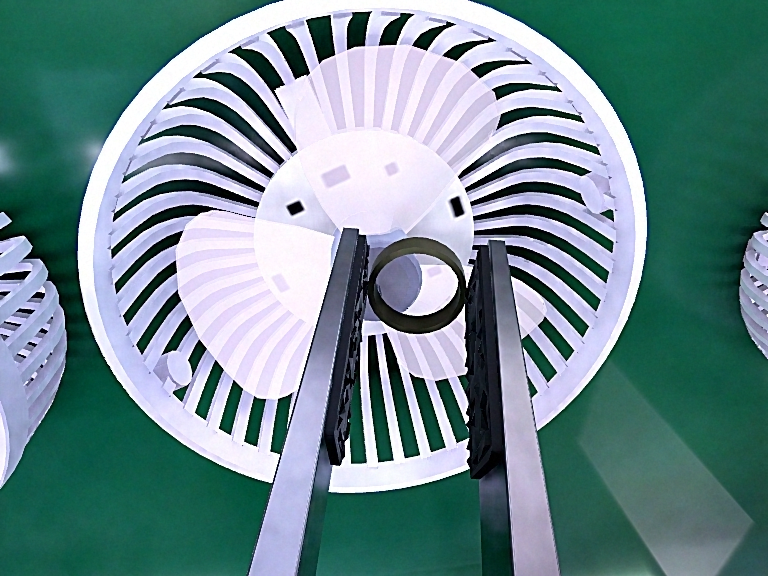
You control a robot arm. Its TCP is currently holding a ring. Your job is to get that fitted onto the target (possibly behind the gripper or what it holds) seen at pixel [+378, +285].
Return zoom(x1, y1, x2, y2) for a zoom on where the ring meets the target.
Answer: zoom(300, 110, 580, 390)
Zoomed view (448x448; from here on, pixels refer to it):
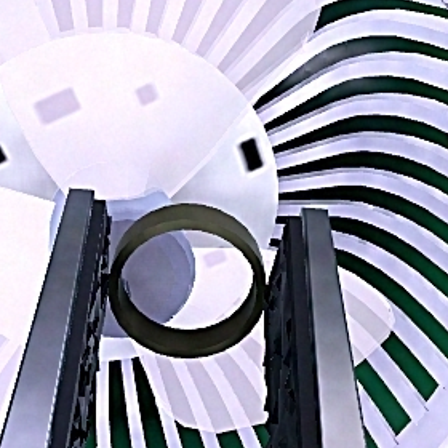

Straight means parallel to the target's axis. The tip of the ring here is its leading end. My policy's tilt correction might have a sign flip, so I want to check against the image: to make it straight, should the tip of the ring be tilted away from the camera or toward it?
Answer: The tip should be tilted toward the camera.

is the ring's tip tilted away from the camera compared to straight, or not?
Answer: yes

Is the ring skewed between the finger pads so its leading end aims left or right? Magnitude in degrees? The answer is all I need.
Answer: 0°

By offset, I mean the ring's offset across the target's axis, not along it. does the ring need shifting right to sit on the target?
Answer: no

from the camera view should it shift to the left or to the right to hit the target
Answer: to the left

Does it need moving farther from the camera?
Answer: Yes.

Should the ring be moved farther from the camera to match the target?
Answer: Yes
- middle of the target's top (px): [124, 281]
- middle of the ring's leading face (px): [187, 273]
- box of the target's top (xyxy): [54, 215, 193, 340]
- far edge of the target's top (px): [143, 337]
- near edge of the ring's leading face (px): [168, 205]
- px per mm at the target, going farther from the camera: 4.3
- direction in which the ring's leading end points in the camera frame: [0.08, -0.48, 0.87]
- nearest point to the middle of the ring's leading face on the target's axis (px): [130, 306]
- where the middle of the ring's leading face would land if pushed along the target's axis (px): [177, 249]
